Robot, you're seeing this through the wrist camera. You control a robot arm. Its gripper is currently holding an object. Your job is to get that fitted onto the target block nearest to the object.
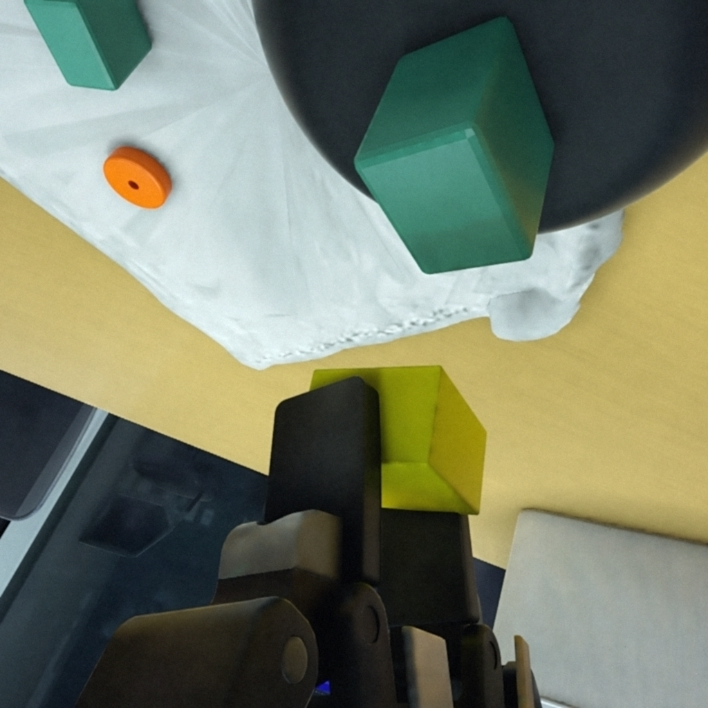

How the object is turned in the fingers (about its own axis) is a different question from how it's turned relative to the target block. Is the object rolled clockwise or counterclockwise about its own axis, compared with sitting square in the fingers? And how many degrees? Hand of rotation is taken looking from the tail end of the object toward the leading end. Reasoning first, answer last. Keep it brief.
Across its leading end, its midline runs from [348, 401] to [467, 401]
Square in the fingers, that would run from [352, 405] to [464, 397]
So it's rolled about 8° clockwise
Answer: clockwise, 8°

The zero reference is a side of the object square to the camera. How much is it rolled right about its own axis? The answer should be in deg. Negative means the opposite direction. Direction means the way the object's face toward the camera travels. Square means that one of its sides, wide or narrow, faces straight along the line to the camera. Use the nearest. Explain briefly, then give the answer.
Across its leading end, its midline runs from [348, 401] to [467, 401]
Square to the camera, that would run from [342, 390] to [469, 412]
So it's rolled about 25° left
Answer: -25

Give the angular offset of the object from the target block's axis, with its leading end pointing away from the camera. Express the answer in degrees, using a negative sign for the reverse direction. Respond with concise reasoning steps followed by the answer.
If it were straight, the object would be seen about 63° from end-on
It's seen about 68° from end-on
Its tail end leans 68 - 63 = 5° farther from the camera, so its leading end points closer to the camera
Answer: -5

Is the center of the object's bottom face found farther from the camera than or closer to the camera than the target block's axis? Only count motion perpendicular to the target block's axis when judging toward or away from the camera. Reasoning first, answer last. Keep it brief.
Leading end at [405, 401], target block at [443, 215]
Gap along the axis ≈ 33.9 mm
Pushed straight on, it lands at [438, 288]
Its miss has a component of 71.2 px farther from the camera
Scale that way ≈ 2.82 px/mm
Offset = 71.2 / 2.82 = 25.2 mm
Answer: farther

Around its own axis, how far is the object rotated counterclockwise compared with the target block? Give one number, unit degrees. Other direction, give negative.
-7

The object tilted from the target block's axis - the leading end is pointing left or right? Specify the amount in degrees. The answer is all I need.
left, 7°

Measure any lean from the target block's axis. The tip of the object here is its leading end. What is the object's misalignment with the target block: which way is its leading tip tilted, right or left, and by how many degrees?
Left, 7 degrees
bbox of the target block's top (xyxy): [349, 128, 532, 278]
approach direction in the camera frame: [0.30, -0.82, 0.49]
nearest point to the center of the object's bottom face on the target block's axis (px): [404, 339]
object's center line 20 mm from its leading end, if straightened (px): [380, 482]
